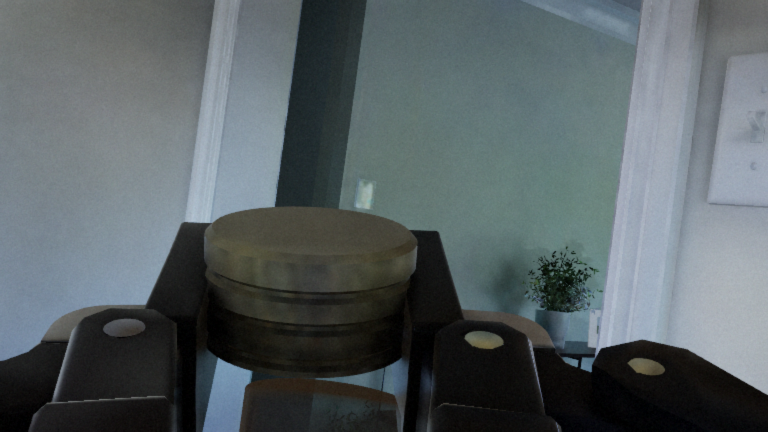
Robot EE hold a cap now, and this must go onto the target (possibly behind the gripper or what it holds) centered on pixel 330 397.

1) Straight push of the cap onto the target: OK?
No. Tilt the cap's rear end 4° to the right and 13° away from the viewer, pivoting on its leading end. Shift the cap 0.0045 m to the right and 0.0034 m toward the viewer. Then slide it straight on.
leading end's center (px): (307,337)
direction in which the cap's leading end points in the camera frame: [-0.07, 0.97, 0.22]
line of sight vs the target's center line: 78°
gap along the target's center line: 0.0078 m
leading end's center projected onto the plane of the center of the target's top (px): (300,388)
